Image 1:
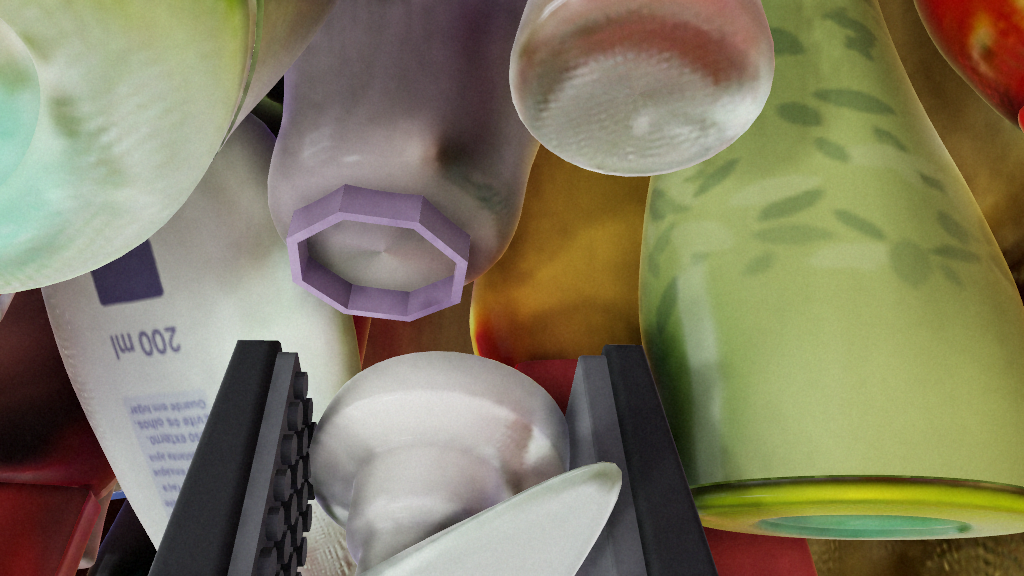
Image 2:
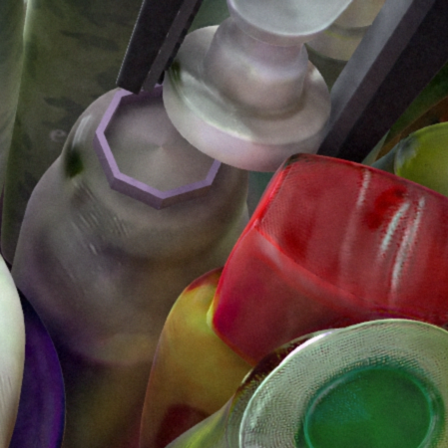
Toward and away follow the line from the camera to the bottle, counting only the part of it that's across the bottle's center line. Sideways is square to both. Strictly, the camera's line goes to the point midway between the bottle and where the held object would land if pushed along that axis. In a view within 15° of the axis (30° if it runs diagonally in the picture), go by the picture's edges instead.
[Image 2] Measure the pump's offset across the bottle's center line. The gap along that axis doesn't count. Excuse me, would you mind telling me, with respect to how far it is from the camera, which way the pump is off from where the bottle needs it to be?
Too near the camera

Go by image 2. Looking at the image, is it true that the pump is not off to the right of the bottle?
No

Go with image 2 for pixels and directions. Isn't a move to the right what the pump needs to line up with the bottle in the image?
No

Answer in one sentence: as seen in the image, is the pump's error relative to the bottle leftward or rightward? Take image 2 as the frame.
Its error is rightward.

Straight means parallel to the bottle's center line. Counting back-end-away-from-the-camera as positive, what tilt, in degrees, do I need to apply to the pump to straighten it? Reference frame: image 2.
-20 degrees
